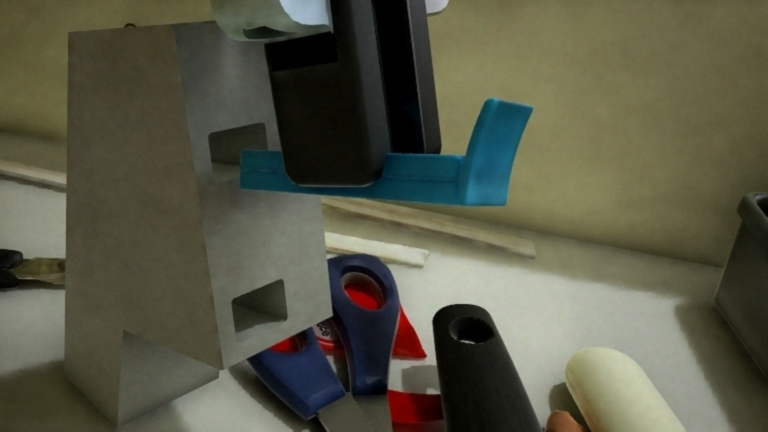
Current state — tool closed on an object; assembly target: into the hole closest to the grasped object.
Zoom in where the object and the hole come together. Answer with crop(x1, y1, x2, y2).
crop(100, 20, 440, 360)
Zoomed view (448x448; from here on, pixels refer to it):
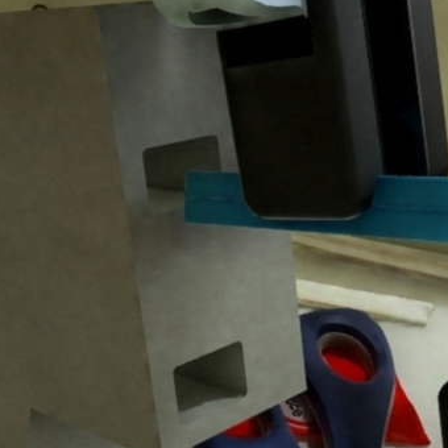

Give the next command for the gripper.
Tilt the object's back end 3° down in the image, pivoting on its leading end. Twist it 14° counterclockwise, as seen from its back end. Move the object 3.4 mm up in the image and 1.4 mm toward the camera. Then slide it straight in.

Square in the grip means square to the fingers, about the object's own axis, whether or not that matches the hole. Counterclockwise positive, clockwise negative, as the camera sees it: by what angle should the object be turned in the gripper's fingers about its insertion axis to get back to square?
14°

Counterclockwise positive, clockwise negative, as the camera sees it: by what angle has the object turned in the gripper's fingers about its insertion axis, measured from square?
-14°

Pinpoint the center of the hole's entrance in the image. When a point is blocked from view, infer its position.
[184, 174]

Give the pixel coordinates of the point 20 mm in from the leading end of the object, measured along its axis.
[302, 201]

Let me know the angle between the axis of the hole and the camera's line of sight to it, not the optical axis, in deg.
39°

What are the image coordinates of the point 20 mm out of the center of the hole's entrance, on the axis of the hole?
[267, 182]

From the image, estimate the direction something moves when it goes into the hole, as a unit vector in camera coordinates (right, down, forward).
[-0.76, -0.12, 0.64]

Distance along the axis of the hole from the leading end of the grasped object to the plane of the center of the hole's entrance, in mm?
6.4 mm

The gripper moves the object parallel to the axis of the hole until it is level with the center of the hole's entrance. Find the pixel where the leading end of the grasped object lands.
[189, 195]

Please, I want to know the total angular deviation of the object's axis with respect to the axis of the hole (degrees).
3°
